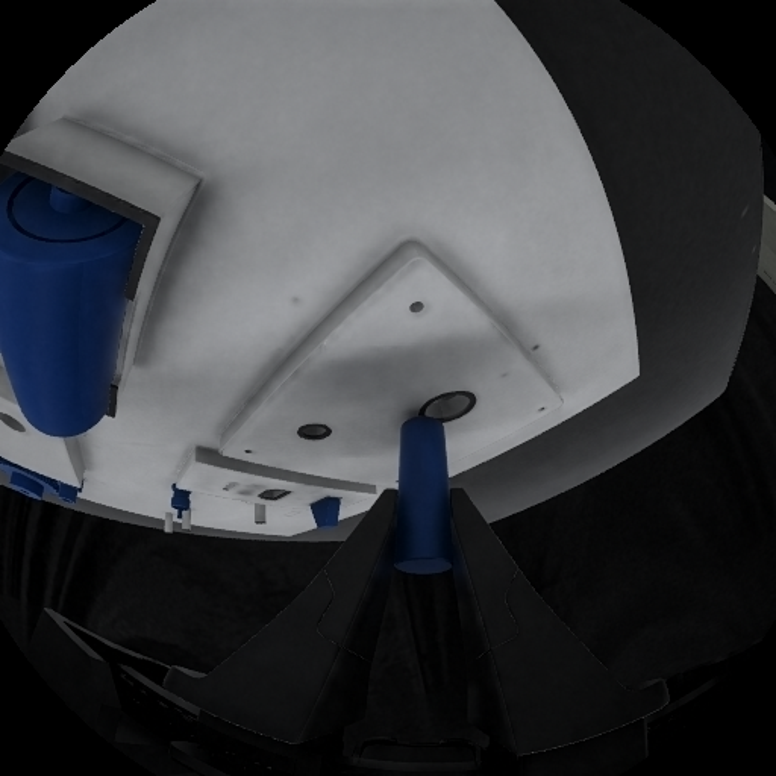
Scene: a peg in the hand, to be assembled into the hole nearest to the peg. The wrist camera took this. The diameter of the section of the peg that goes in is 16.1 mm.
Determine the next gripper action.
Swing the peg's back end 8.2° right and 16.8° to the far side, pivoting on its leading end. Move the peg 11 mm right and 1 mm to the near side. Then push it straight in.
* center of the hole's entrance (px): [447, 408]
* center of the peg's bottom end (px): [422, 430]
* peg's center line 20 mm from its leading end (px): [423, 477]
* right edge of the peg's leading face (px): [444, 426]
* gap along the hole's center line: 5 mm
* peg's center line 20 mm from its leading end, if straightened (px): [434, 482]
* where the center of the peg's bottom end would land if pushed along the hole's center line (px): [419, 417]
